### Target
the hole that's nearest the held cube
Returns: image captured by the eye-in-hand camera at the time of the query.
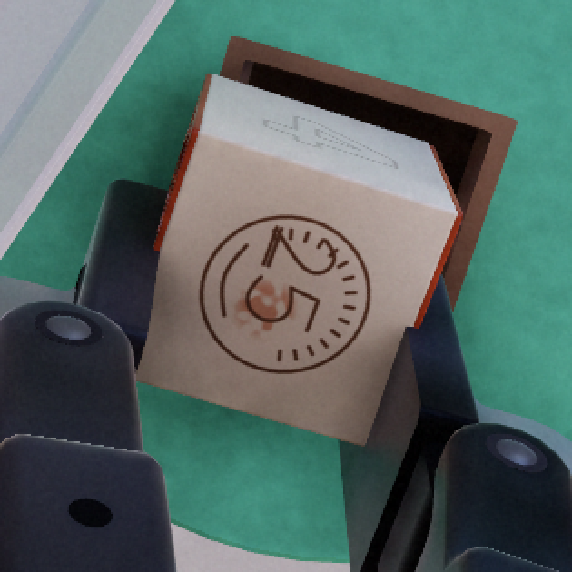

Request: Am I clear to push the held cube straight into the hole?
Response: Not yet. Swing the held cube's tail end 6° to the left and 5° toward the top of the picture, pivoting on its leading end. Turn it 3° anticlockwise, as seen from its tail end. Move the held cube 6 mm to the right. Then push it straight in.
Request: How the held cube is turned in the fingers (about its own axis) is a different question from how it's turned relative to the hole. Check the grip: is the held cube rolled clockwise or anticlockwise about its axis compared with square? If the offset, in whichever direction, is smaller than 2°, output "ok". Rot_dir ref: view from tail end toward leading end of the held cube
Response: ok
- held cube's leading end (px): x=284, y=213
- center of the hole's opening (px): x=332, y=211
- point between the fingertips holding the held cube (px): x=256, y=297
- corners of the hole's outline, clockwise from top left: x=243, y=57, x=492, y=132, x=418, y=359, x=179, y=287
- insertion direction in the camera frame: [0.07, -0.23, 0.97]
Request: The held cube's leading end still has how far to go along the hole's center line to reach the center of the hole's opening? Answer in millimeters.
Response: Can't tell exactly when looking along the axis: probably 0 to 8 mm. A side view would settle it.
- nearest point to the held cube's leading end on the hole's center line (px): x=331, y=215
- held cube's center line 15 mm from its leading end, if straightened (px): x=273, y=242
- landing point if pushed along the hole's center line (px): x=285, y=209
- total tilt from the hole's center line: 7°
